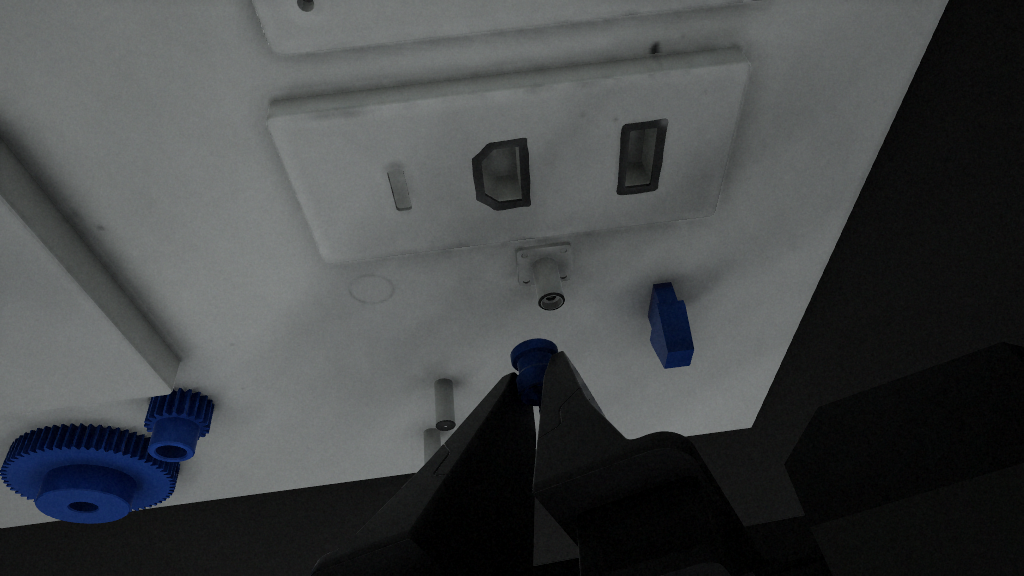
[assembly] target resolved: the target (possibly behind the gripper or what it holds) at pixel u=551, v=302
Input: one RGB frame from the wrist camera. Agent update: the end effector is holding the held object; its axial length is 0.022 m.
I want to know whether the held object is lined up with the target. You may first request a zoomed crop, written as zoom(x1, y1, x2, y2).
zoom(440, 250, 600, 410)
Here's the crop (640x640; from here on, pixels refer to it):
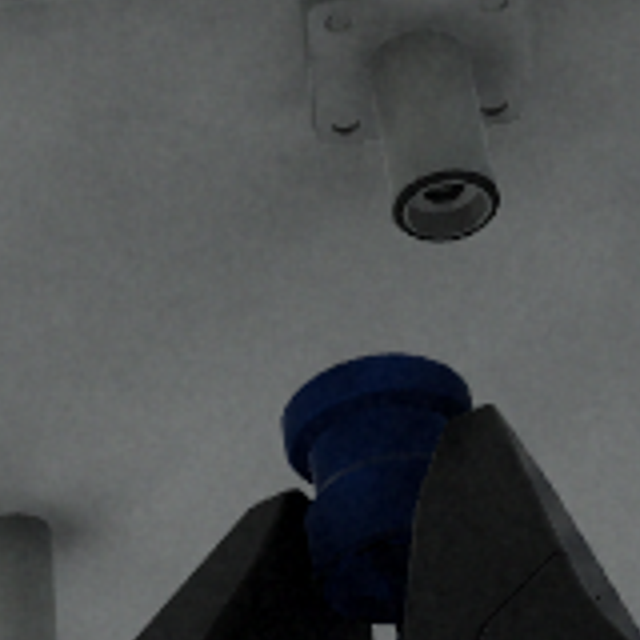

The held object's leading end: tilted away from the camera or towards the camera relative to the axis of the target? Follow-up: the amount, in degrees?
1° towards

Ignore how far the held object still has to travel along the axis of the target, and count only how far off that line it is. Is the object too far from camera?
Yes

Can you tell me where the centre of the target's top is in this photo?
(447, 210)

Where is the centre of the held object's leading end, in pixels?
(374, 406)

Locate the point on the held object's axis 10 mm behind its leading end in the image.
(396, 519)

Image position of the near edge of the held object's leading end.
(363, 352)

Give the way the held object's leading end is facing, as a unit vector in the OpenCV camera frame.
[-0.14, -0.76, 0.64]

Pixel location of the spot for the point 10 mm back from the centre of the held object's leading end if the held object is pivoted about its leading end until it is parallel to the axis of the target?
(393, 518)

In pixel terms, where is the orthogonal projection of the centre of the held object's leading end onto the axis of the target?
(477, 360)

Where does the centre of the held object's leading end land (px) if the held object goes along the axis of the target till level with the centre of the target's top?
(349, 256)
